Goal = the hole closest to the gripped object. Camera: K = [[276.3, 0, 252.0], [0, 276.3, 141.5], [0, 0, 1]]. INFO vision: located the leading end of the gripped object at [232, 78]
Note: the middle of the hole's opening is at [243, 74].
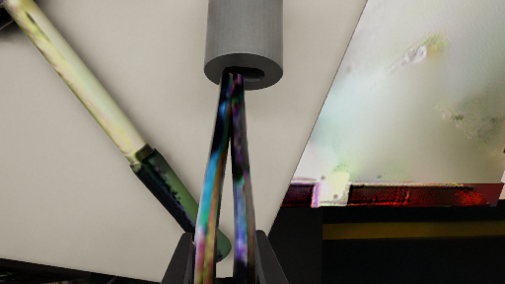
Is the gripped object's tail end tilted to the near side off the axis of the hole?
Yes

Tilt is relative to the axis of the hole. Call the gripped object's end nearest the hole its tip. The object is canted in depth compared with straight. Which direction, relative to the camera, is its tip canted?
Away from the camera

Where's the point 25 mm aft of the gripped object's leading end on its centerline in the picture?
[230, 125]

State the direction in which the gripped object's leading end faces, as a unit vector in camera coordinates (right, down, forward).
[0.01, -0.94, 0.33]

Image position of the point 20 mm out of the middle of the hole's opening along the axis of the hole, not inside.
[242, 113]

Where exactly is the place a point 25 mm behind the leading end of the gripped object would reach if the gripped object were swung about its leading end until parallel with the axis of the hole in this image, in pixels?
[230, 127]

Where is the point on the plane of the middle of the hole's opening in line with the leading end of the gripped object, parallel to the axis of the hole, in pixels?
[232, 75]
